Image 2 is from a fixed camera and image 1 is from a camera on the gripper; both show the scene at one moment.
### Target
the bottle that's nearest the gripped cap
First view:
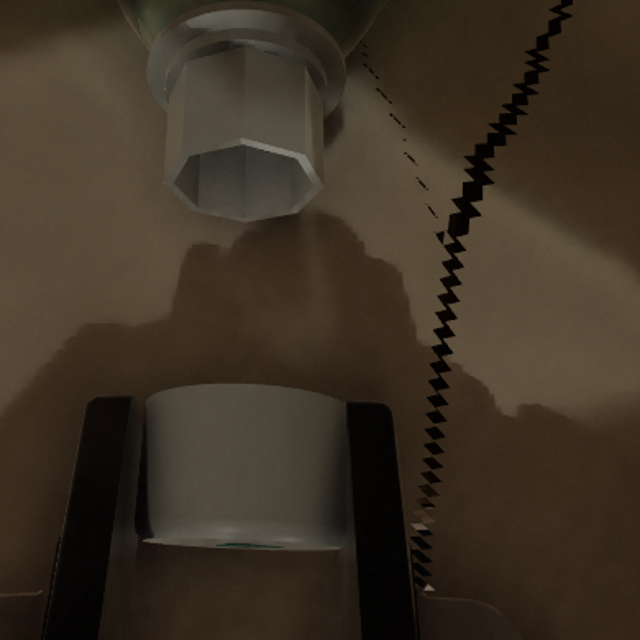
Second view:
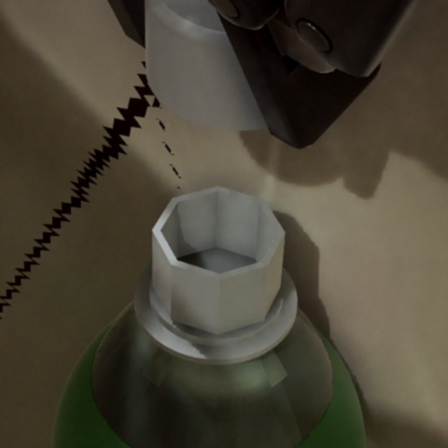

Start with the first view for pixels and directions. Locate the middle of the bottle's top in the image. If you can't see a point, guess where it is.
(243, 185)
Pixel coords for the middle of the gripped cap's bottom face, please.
(248, 411)
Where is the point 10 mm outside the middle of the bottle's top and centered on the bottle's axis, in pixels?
(241, 244)
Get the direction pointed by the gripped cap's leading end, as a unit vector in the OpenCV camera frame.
[0.04, -0.95, 0.30]
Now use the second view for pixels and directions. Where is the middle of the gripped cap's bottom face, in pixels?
(234, 70)
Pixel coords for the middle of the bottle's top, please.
(219, 231)
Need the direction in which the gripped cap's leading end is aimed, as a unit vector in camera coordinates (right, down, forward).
[-0.10, 0.65, 0.75]
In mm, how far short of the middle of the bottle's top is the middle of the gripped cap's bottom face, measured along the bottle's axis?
35 mm
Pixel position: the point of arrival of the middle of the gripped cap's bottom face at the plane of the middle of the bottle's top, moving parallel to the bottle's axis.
(227, 215)
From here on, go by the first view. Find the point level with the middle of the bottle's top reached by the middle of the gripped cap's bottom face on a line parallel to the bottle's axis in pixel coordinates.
(254, 198)
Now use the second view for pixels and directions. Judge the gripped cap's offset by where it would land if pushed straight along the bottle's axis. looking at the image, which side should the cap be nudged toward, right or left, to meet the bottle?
left
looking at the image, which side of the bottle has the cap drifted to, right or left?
right
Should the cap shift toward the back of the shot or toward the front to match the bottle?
Toward the front
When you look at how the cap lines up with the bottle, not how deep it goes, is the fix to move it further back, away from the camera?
No
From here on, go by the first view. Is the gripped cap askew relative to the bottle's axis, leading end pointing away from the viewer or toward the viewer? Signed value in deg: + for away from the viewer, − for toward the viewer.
1
